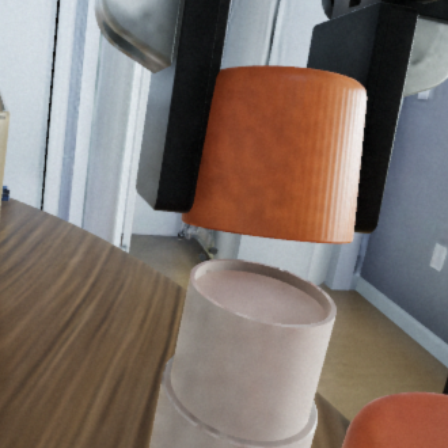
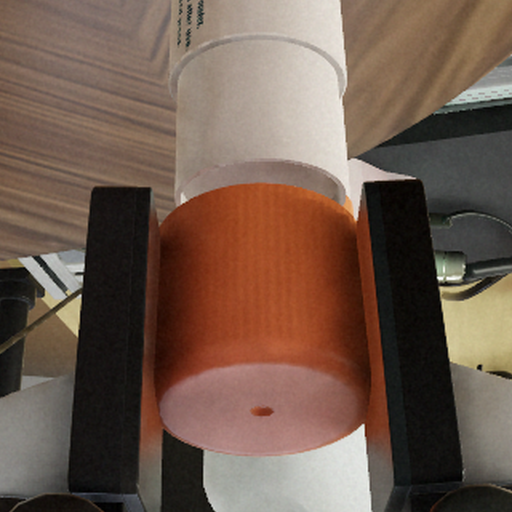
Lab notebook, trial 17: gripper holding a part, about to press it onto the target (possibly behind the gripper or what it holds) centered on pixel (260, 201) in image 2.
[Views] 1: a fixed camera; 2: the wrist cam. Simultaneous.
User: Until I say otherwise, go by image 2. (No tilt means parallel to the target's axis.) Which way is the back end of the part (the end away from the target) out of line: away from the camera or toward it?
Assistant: Toward it

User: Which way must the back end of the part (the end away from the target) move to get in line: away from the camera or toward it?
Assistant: Away from the camera

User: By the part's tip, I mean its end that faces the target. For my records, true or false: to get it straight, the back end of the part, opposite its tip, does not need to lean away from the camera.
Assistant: False

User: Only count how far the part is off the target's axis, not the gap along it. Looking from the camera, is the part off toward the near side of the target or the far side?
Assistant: Near side
